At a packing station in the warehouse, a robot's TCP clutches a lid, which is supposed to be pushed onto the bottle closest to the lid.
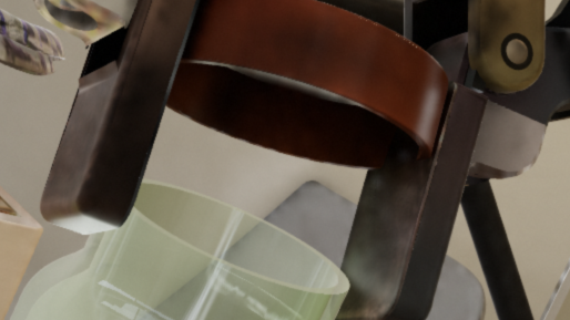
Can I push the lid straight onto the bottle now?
Not yet. Tilt the lid's rear end 8 deg right and 23 deg to the near side, pivoting on its leading end. Then slide it straight on.
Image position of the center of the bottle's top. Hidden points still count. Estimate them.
(233, 234)
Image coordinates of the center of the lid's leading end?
(283, 118)
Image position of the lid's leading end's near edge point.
(291, 77)
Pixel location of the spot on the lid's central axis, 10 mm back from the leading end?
(301, 56)
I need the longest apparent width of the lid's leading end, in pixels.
308
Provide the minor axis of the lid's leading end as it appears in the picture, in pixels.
75
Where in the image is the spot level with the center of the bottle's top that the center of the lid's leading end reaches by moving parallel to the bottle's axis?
(230, 232)
